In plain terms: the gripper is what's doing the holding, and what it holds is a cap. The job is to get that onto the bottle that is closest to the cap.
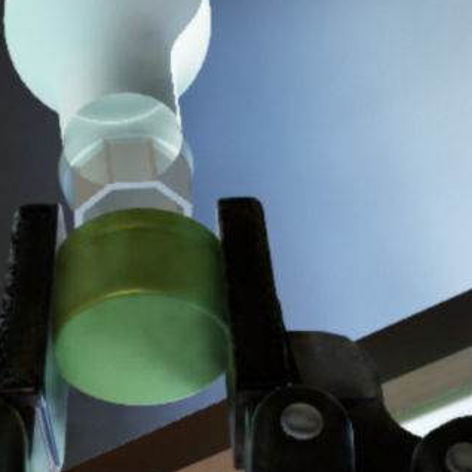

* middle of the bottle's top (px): [133, 226]
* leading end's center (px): [141, 271]
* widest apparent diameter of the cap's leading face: 175 px
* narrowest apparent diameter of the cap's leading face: 120 px
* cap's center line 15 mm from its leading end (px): [142, 348]
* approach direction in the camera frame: [-0.09, -0.68, 0.73]
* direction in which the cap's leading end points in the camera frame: [-0.01, -0.68, 0.73]
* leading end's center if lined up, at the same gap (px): [143, 308]
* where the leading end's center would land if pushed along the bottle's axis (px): [130, 189]
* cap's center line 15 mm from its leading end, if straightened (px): [150, 347]

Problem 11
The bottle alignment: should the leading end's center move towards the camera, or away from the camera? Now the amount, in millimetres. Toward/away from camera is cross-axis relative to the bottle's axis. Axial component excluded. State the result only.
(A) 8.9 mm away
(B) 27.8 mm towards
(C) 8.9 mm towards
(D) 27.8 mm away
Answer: A

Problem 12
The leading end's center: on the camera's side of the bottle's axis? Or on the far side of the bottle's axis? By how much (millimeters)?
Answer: camera's side, 8.9 mm
